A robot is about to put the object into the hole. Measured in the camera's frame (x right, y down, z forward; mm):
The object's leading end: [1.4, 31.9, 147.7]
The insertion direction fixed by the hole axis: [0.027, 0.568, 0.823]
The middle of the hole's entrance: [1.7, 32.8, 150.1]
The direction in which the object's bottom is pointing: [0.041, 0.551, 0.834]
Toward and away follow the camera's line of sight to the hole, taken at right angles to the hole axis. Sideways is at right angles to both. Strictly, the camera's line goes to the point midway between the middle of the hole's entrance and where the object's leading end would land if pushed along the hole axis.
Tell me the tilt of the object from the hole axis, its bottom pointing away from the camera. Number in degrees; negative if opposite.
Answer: 1

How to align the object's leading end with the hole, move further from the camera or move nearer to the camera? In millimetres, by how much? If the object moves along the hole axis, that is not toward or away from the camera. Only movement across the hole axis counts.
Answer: 0.6 mm further

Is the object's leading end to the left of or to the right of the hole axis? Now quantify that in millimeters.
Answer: 0.3 mm left

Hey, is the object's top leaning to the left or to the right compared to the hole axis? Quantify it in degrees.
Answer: 1 degree left
